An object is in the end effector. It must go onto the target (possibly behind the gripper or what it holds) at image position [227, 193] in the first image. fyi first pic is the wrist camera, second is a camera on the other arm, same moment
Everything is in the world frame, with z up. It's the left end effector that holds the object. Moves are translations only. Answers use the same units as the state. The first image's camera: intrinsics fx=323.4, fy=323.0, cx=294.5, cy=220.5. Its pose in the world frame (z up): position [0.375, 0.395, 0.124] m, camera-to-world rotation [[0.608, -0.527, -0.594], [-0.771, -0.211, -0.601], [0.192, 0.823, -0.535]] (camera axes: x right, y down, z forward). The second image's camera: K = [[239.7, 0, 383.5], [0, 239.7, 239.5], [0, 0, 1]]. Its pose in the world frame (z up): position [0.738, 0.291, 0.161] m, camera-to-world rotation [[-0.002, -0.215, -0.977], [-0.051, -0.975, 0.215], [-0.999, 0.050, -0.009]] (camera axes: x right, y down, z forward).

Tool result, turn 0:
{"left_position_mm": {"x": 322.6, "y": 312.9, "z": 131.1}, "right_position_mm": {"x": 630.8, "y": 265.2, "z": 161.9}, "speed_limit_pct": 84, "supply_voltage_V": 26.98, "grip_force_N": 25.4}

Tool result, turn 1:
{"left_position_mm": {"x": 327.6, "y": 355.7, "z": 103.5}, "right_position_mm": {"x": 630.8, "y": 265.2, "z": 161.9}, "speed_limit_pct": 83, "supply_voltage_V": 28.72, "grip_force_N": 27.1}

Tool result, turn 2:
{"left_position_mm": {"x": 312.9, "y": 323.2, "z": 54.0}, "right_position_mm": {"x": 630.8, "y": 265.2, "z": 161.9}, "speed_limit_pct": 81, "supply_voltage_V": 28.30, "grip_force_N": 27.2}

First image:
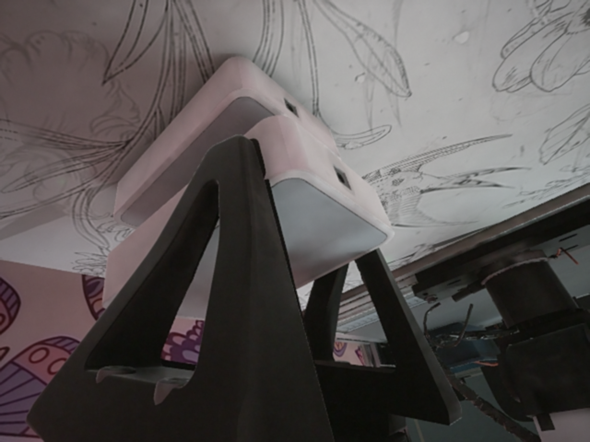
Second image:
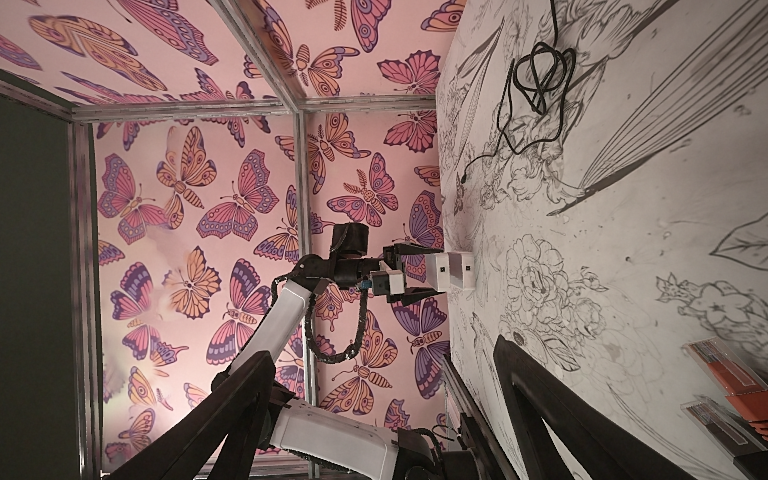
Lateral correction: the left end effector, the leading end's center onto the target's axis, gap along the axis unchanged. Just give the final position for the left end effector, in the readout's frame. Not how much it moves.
{"x": 301.6, "y": 321.9, "z": 54.0}

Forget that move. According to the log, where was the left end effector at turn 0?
{"x": 322.6, "y": 312.9, "z": 131.1}
